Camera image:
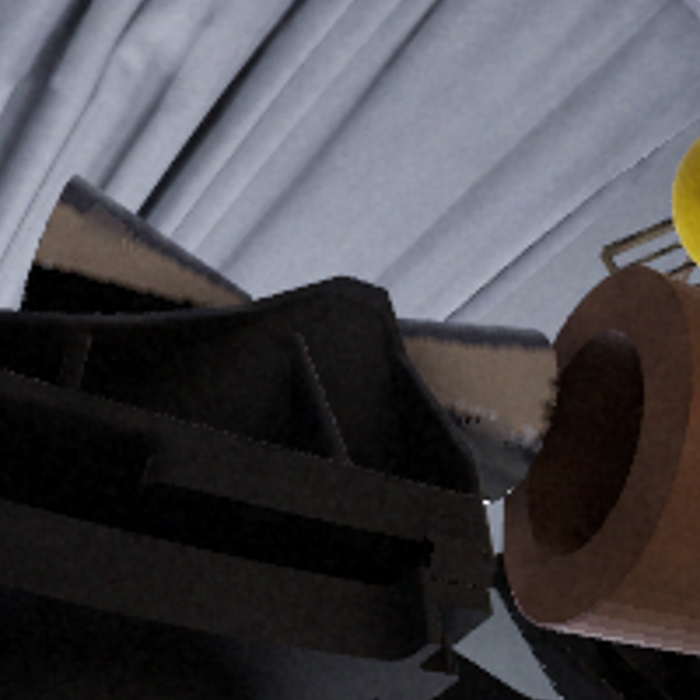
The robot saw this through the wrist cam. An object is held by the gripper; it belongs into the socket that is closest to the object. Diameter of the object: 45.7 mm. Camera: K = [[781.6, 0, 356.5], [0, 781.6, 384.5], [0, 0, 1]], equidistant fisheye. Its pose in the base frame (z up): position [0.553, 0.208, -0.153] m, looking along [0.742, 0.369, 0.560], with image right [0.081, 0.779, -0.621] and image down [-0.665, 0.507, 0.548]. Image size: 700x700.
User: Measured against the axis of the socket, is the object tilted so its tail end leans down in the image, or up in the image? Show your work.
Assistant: Leading end at [504, 416]
50 mm back along its center line: [318, 351]
If it were straight, that would be at [310, 359]
The difference has a component of 9.3 px up in the image
At about 4.33 px/mm, that's 9.3 / 4.33 = 2.1 mm
Its tail end leans asin(2.1 / 50) = 2° that way, so its leading end points down in the image
Final answer: Up

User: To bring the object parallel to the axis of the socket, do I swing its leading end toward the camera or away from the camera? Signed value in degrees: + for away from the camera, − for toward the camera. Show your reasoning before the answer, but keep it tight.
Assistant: If it were straight, the object would be seen about 71° from end-on
It's seen about 62° from end-on
Its tail end leans 71 - 62 = 9° toward the camera, so its leading end points away from the camera
Final answer: -9

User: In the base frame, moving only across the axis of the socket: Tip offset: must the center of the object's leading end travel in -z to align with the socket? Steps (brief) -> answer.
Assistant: Move down in the image ≈ 0.9 mm, along [-0.65, 0.27, 0.71]
Move away from the camera ≈ -29.2 mm, along [0.76, 0.23, 0.61]
z: 0.9 × 0.71 + -29.2 × 0.61 = -17.2 mm
Final answer: Yes

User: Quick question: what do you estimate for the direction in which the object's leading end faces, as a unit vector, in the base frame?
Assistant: [0.08, 0.97, -0.23]

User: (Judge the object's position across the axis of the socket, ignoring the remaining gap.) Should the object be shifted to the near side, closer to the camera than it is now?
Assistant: Yes

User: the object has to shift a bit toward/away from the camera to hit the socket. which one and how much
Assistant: toward, 29.2 mm

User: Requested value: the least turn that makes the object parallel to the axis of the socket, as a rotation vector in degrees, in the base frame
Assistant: [-7, 2, 5]
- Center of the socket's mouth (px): [579, 442]
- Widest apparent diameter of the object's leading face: 185 px
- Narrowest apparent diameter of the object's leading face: 86 px
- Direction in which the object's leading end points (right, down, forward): [0.91, 0.31, 0.29]
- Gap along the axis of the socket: 8.2 mm
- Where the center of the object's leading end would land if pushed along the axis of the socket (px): [534, 424]
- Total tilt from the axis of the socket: 9°
